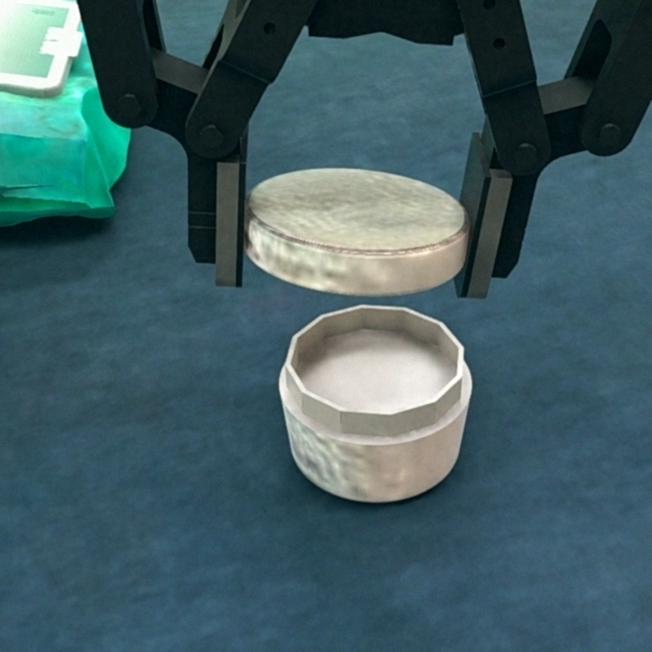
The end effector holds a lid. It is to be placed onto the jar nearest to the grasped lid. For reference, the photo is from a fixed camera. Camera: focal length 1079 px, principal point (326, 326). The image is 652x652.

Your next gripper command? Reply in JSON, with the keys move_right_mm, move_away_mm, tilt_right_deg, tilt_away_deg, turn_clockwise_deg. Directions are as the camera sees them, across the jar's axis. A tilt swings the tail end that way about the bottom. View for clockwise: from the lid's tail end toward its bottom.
{"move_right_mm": 5.6, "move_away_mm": 6.2, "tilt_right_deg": -5, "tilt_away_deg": -8, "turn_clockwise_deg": 0}
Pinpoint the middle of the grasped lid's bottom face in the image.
(353, 248)
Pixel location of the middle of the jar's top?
(374, 356)
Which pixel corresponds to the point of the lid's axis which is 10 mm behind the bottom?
(356, 211)
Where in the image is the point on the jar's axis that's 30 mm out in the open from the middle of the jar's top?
(375, 265)
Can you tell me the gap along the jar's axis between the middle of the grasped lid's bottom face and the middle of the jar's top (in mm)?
39.0 mm
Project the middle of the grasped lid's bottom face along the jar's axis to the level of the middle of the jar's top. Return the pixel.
(354, 369)
